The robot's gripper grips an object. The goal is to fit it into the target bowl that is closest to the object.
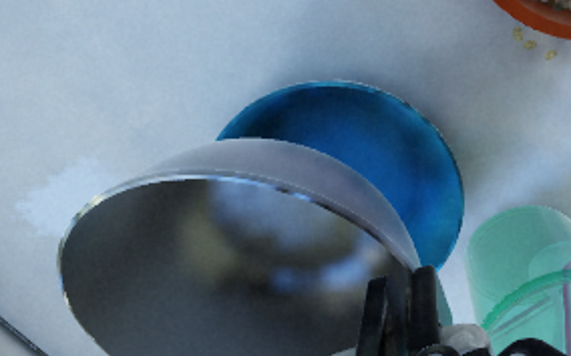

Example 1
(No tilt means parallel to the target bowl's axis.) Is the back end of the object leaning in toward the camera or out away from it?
away

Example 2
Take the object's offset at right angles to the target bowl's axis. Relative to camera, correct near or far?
Far

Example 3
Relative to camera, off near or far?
Near

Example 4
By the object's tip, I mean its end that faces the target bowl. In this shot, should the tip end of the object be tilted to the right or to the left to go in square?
It should be tilted to the left.

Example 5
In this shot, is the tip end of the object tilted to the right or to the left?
It's tilted to the right.

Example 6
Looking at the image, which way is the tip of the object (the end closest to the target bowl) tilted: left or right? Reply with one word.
right

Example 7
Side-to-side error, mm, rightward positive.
-17.4 mm

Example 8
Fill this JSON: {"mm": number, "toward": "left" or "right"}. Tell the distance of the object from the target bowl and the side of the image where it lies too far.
{"mm": 17.4, "toward": "left"}

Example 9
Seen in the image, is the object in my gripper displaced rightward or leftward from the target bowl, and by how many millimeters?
Leftward, 17.4 mm
